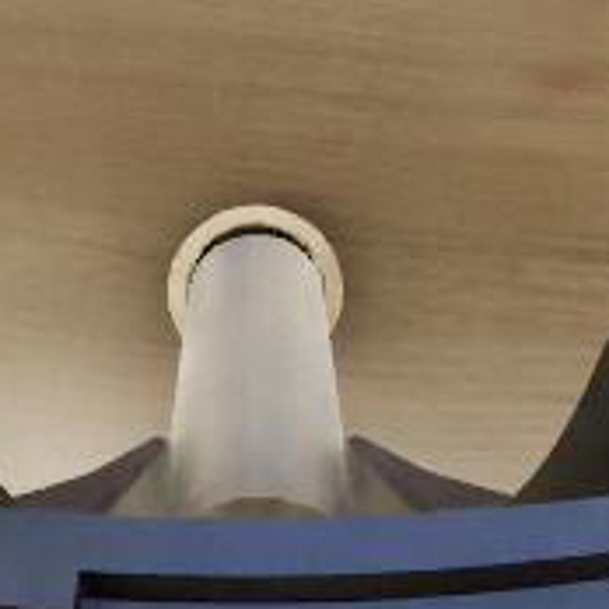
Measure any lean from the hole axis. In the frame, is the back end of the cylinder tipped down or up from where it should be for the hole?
down
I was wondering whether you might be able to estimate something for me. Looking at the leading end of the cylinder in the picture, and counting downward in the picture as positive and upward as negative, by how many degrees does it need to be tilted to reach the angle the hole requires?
+26°
